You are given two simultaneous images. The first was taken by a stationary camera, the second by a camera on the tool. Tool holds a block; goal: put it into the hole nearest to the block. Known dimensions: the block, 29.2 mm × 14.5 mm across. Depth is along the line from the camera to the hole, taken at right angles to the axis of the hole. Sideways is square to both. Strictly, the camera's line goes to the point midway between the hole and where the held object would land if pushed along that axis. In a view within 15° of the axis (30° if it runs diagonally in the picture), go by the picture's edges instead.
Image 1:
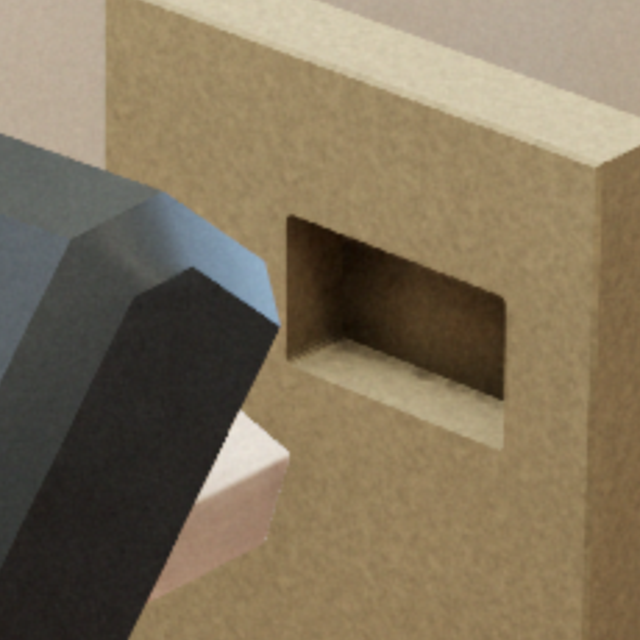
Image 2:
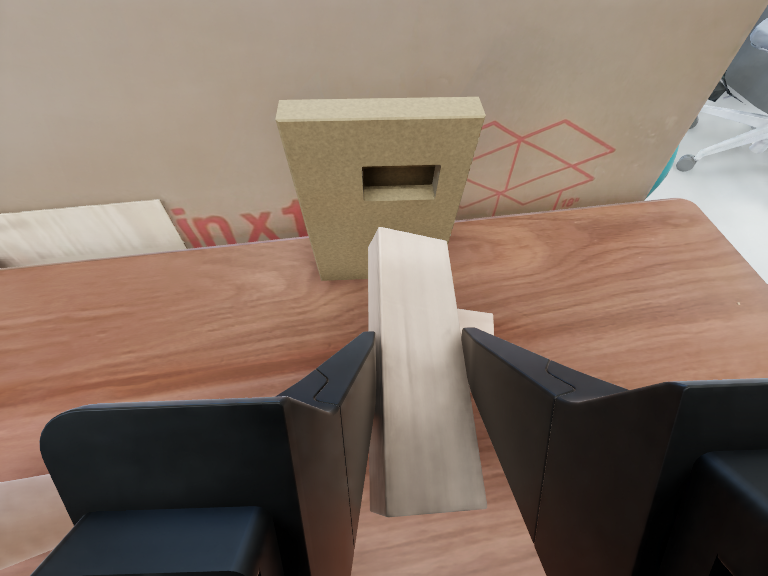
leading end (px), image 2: (407, 243)
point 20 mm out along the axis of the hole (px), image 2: (404, 216)
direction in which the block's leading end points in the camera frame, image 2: [-0.03, -0.87, 0.49]
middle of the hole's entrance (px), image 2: (400, 184)
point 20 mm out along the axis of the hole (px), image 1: (282, 384)
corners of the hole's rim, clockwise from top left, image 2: (361, 166), (441, 164), (434, 199), (363, 201)
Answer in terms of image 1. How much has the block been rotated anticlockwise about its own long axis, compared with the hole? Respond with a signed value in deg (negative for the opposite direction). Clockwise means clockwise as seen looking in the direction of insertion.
-18.7
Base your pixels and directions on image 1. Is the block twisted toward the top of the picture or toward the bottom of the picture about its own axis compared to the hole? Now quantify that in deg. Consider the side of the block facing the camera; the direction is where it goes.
down, 18.7°
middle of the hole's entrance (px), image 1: (394, 331)
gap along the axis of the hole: 35.1 mm
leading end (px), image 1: (194, 425)
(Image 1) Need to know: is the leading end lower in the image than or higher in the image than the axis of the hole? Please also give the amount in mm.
higher, 0.2 mm
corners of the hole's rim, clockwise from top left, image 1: (286, 212), (507, 298), (503, 451), (284, 363)
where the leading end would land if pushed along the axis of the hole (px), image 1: (392, 330)
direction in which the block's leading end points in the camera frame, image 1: [0.70, -0.29, 0.65]
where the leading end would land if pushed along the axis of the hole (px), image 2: (400, 183)
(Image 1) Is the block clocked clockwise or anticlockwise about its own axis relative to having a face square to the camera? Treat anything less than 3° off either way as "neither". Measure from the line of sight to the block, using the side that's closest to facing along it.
anticlockwise
